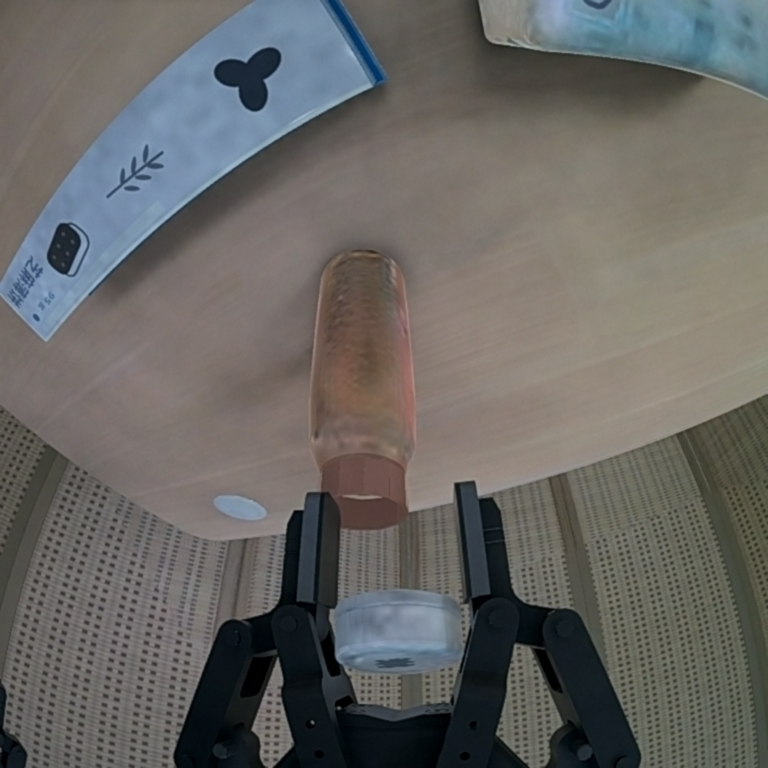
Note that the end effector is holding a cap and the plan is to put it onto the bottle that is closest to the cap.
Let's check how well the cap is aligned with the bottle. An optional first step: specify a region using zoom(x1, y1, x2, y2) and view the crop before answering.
zoom(230, 440, 530, 740)
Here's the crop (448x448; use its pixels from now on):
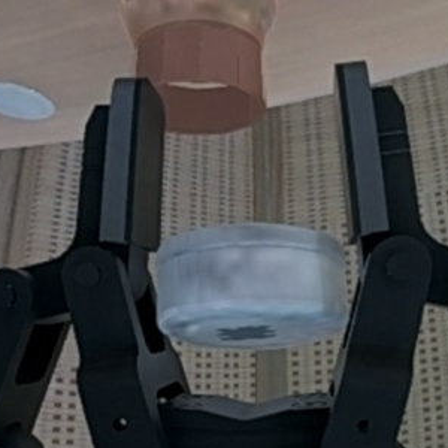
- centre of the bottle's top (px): [197, 110]
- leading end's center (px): [250, 259]
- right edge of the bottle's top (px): [267, 111]
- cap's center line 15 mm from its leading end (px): [251, 322]
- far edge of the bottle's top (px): [199, 136]
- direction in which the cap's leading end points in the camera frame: [0.01, -0.58, 0.81]
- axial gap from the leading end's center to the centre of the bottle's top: 38.1 mm
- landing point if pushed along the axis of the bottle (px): [248, 106]

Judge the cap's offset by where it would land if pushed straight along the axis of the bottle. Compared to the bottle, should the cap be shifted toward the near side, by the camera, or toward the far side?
Toward the far side, 2.6 mm.

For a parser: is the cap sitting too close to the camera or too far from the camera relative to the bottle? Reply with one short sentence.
It is too close to the camera.

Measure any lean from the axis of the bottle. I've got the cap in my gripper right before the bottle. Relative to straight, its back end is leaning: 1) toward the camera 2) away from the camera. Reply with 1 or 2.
1

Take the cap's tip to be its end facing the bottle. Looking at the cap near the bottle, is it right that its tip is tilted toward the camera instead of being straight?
No
